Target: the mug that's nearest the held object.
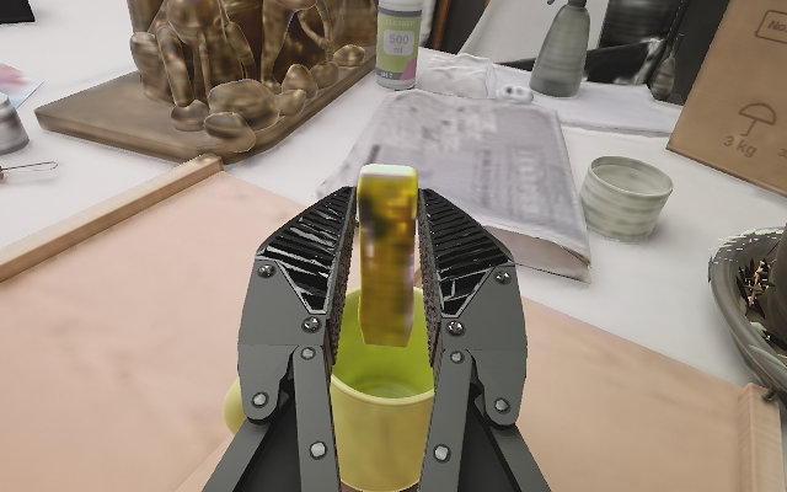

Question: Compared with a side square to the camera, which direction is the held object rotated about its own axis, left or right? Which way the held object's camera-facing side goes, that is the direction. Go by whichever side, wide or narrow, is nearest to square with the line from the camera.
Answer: left

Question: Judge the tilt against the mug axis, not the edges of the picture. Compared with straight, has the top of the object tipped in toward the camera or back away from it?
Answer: It has tipped 4 degrees back away from the camera.

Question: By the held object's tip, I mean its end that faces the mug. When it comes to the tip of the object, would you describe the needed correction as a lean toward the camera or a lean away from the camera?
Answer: Away

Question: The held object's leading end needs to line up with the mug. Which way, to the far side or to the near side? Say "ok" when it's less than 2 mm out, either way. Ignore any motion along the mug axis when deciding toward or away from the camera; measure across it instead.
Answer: far side

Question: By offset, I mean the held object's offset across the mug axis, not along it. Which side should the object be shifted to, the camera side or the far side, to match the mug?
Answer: The far side, 6.4 mm.

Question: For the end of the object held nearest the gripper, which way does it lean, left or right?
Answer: left

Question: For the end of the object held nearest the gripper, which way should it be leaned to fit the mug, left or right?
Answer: right

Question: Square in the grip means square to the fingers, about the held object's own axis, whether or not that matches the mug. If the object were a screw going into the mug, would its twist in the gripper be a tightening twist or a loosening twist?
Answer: It would be a tightening twist of 6 degrees.

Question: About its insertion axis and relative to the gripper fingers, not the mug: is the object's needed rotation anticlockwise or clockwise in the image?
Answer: anticlockwise
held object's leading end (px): [386, 341]
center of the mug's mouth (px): [390, 334]
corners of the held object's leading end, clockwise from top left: [365, 332], [409, 336], [408, 349], [362, 345]
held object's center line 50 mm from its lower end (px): [386, 259]
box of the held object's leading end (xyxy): [362, 332, 409, 349]
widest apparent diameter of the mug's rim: 144 px
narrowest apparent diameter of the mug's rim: 112 px
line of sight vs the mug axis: 41°
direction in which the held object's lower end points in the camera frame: [-0.01, 0.82, 0.57]
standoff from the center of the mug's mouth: 2.4 mm
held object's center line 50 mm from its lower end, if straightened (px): [392, 264]
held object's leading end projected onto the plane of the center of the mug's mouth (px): [385, 344]
